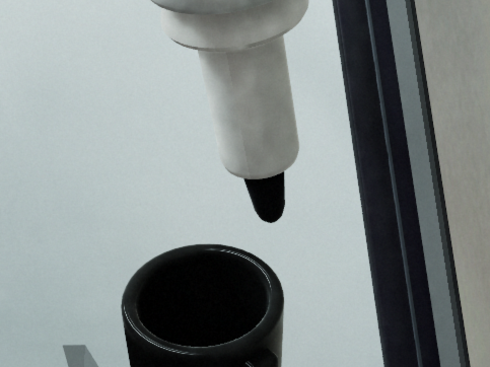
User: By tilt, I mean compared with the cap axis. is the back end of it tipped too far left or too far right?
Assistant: left

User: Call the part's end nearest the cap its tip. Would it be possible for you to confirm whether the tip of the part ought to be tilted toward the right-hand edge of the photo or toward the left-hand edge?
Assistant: It ought to be tilted toward the left-hand edge.

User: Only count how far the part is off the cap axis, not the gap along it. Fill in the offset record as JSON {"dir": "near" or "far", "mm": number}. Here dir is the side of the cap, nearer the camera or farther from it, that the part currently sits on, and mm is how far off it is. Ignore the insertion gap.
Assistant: {"dir": "far", "mm": 9.9}

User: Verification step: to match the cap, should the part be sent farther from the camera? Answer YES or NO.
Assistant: NO

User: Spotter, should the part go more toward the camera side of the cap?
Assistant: Yes

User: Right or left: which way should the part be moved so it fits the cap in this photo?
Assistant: left

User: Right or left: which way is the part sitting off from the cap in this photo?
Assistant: right
